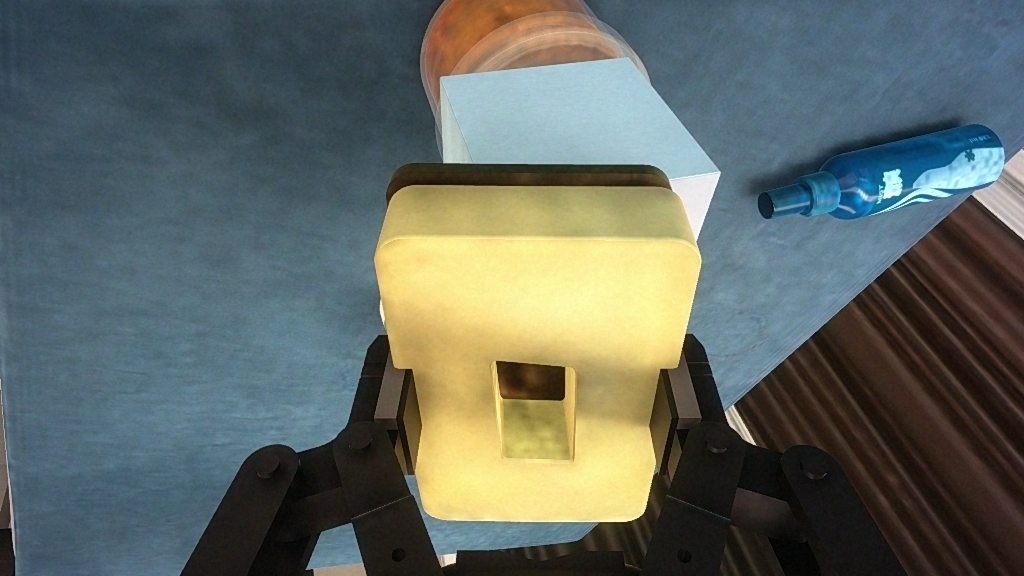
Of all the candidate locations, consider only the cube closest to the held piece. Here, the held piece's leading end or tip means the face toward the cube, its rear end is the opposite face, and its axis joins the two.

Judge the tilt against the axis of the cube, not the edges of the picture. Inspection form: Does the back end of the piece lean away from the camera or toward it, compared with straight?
The back end leans 14° toward the camera.
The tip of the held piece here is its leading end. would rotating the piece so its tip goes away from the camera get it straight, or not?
no
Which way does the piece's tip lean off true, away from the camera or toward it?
Away
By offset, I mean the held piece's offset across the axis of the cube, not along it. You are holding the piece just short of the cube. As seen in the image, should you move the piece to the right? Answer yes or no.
Yes
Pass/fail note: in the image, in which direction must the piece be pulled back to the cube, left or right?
Right
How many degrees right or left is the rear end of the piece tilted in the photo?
13° left.
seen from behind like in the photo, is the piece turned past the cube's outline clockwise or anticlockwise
anticlockwise
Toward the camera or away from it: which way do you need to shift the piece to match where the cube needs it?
Away
